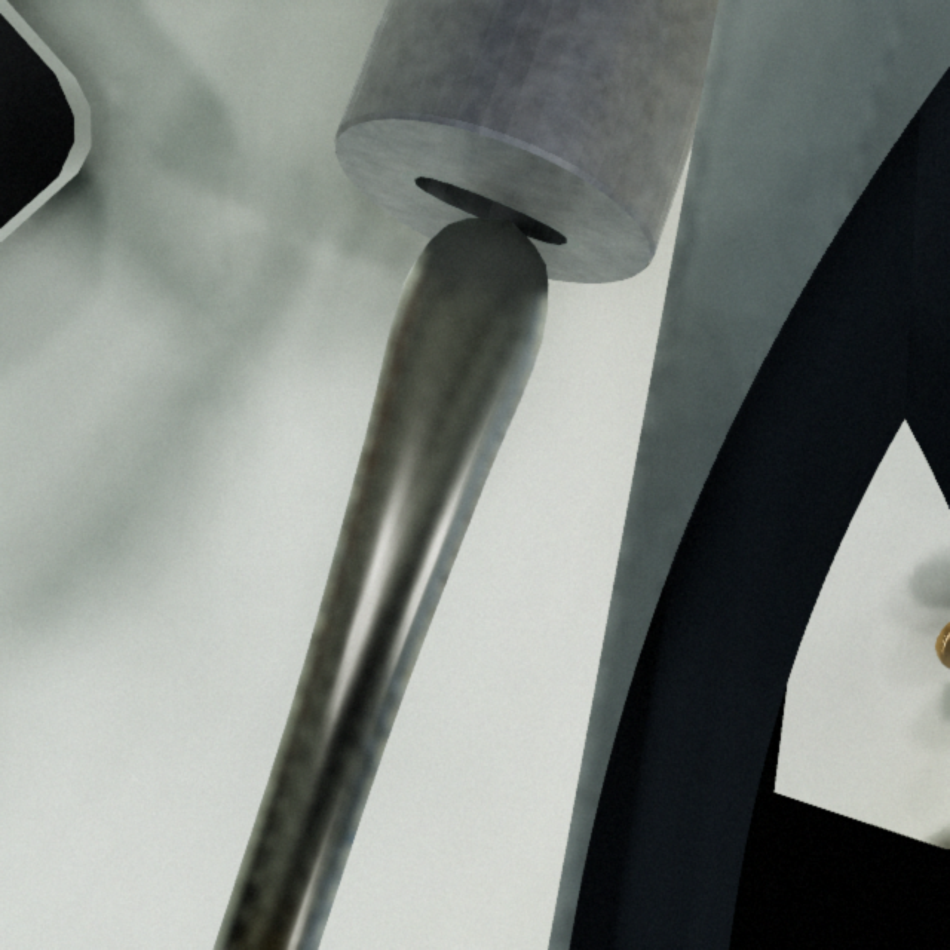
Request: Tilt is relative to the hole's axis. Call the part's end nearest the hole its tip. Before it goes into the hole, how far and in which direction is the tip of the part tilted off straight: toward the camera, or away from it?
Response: 13° away from the camera
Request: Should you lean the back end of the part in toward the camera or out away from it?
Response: away
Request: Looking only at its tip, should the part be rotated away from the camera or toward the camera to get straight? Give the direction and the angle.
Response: Toward the camera, 13°
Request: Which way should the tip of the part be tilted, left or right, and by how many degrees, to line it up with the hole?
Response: Right, 2 degrees
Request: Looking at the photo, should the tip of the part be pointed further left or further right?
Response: It should be pointed further right.
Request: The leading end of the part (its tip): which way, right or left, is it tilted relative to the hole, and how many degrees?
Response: Left, 2°
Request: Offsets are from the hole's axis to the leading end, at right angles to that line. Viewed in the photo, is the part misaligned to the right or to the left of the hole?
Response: Right
